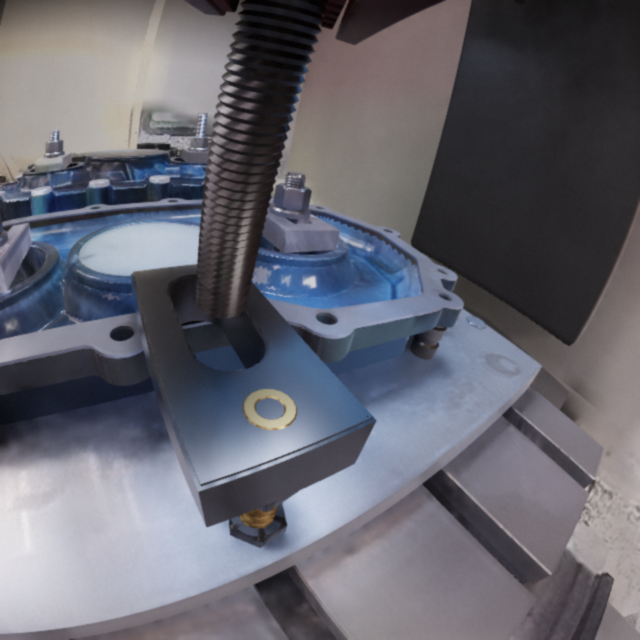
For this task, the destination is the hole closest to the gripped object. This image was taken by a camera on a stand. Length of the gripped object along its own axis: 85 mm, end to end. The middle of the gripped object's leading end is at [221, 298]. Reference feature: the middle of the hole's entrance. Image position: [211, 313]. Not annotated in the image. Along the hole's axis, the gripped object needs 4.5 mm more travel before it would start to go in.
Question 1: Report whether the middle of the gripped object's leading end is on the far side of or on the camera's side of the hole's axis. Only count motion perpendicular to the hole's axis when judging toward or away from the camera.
Far side

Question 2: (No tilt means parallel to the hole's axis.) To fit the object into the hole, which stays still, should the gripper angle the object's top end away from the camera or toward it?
Angle the top end 17.4 degrees away from the camera.

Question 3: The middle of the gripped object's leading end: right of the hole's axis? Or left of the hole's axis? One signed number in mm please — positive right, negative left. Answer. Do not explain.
2.8

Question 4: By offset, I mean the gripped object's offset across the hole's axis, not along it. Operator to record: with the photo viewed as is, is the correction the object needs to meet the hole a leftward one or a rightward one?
Leftward

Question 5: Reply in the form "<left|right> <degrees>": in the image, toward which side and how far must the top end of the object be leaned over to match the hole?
left 2.4

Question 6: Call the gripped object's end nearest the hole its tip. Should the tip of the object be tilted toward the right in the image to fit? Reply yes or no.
yes
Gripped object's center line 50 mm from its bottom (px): [252, 120]
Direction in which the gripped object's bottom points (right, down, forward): [-0.30, 0.63, 0.72]
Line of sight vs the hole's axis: 57.5 deg
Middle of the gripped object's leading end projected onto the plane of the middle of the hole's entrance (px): [221, 311]
